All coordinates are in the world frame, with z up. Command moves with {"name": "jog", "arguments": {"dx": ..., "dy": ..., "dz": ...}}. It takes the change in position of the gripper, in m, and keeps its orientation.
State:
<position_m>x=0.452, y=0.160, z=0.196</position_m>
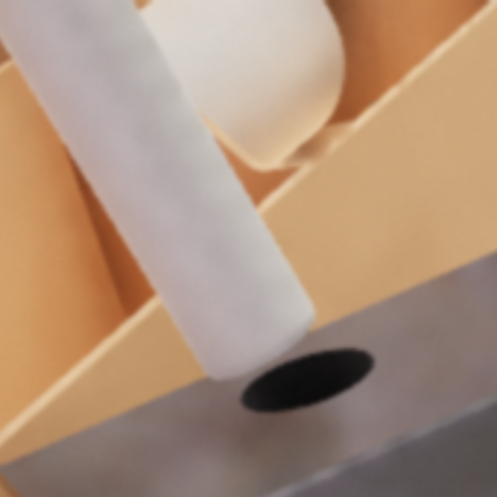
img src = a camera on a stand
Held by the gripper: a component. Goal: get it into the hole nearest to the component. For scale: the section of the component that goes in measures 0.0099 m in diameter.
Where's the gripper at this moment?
x=0.452, y=0.160, z=0.196
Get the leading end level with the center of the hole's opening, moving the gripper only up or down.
{"name": "jog", "arguments": {"dx": 0.000, "dy": 0.000, "dz": -0.004}}
